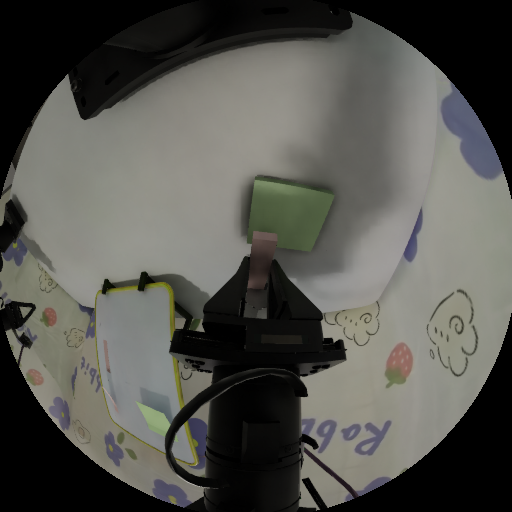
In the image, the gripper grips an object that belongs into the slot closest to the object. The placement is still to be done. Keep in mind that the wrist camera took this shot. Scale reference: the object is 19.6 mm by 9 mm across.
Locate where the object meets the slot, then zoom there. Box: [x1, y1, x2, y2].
[210, 210, 310, 310]
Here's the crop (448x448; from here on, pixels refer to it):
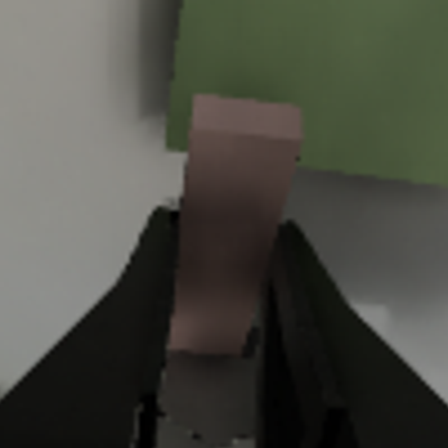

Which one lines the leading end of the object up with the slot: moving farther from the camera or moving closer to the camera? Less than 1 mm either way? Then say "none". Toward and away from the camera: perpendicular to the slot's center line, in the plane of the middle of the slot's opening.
Farther

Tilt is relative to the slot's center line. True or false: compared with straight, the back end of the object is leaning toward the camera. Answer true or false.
true
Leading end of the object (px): [202, 337]
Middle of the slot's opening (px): [222, 339]
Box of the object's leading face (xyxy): [162, 318, 242, 357]
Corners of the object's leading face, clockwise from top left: [165, 318], [242, 326], [241, 357], [162, 349]
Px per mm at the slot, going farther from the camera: 3.2
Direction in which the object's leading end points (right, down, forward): [-0.11, 0.64, 0.76]
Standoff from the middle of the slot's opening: 2.3 mm
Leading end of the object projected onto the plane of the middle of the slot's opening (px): [201, 342]
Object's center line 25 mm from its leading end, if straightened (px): [215, 275]
